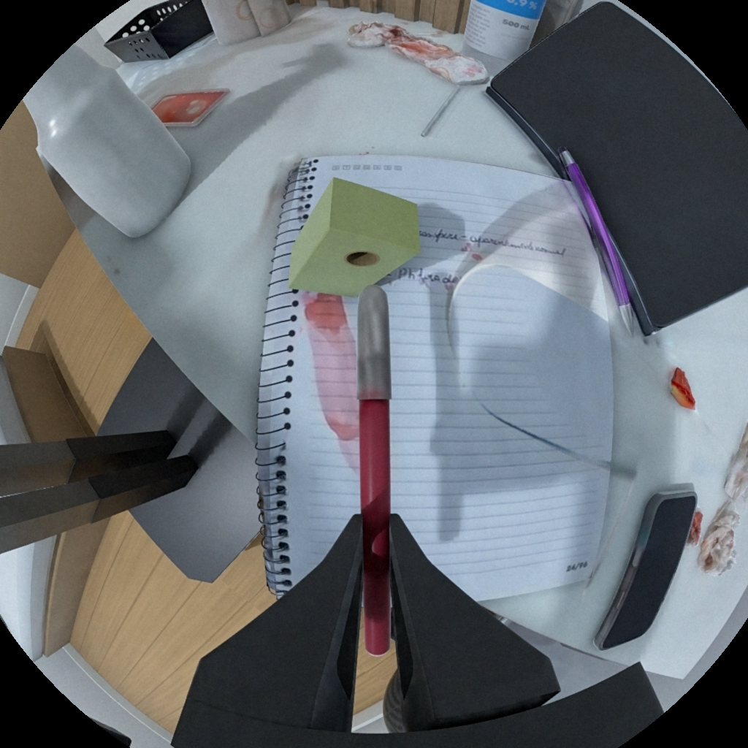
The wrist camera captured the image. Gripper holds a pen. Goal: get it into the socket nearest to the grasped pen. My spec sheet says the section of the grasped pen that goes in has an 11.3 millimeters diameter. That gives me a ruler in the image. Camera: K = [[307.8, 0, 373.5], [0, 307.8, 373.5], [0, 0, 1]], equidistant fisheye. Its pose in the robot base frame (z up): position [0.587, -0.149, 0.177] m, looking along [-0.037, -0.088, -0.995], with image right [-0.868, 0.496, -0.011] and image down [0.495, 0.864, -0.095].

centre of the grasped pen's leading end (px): [372, 286]
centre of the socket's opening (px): [361, 259]
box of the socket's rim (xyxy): [346, 251, 377, 265]
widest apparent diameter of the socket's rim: 31 px
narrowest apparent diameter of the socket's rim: 14 px
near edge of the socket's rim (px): [361, 251]
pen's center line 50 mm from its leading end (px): [374, 427]
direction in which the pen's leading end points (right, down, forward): [-0.01, -0.99, 0.13]
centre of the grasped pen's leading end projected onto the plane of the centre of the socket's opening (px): [372, 252]
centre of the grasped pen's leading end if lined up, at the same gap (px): [361, 291]

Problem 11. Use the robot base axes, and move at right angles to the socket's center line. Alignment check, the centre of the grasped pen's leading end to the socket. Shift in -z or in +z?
-z

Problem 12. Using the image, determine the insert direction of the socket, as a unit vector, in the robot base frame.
[-0.50, -0.87, 0.00]

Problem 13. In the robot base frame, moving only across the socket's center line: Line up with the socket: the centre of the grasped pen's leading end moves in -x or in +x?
+x

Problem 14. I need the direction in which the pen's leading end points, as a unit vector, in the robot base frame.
[-0.48, -0.87, -0.04]

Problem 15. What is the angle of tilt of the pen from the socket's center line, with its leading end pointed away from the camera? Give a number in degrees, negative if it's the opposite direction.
2

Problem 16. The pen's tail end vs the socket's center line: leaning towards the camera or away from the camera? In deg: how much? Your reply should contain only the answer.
towards, 2°

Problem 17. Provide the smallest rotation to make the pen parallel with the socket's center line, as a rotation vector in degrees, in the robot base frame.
[-2, 1, -1]

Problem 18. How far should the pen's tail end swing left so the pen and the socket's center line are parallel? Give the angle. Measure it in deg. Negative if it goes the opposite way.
1

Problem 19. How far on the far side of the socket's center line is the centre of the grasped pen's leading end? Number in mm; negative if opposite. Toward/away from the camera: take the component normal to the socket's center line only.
-5.4

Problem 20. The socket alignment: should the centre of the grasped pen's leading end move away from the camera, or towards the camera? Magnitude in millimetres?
away, 5.4 mm
